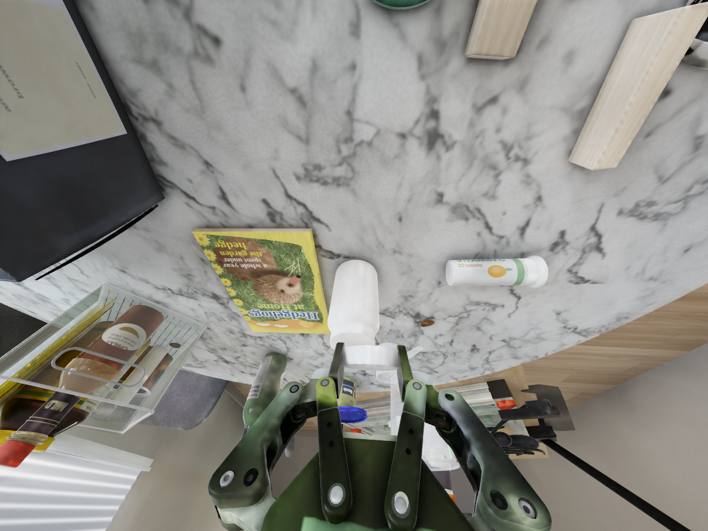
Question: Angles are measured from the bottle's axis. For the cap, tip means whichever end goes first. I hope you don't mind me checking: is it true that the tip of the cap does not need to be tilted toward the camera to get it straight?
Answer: Yes
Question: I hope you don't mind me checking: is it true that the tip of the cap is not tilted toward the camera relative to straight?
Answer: No
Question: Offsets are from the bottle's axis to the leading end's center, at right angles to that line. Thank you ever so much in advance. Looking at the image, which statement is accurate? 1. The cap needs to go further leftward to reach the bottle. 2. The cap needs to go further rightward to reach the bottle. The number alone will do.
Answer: 1
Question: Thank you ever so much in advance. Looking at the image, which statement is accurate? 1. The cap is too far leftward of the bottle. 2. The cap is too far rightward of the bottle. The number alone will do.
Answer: 2
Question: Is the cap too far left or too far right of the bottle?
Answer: right
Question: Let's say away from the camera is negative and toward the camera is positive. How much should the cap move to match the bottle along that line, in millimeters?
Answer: -8.6 mm
